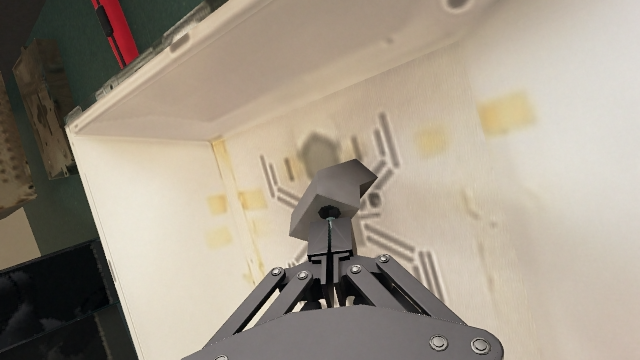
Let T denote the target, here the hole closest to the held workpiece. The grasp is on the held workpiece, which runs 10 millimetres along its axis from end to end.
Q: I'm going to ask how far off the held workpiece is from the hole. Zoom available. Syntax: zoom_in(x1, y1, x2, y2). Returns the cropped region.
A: zoom_in(290, 170, 390, 270)
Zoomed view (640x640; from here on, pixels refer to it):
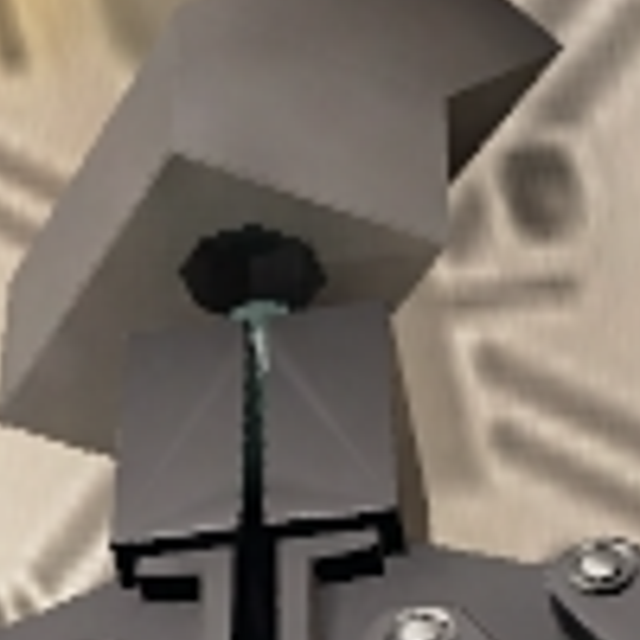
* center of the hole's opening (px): (253, 275)
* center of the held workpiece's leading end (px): (258, 318)
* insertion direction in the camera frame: [0.04, -0.69, 0.72]
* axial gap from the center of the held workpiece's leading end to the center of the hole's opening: 1.0 mm
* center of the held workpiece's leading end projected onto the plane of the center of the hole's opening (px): (258, 306)
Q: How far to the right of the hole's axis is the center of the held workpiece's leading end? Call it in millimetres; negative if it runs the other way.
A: +0.4
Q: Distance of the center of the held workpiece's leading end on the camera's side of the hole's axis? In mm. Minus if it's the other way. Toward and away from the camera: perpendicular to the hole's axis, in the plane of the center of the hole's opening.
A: -3.0
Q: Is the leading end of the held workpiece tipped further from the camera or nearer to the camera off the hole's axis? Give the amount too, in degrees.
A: Hard to tell from this view: probably between 9 degrees nearer and 21 degrees further. I'd look again from closer, or from another side.
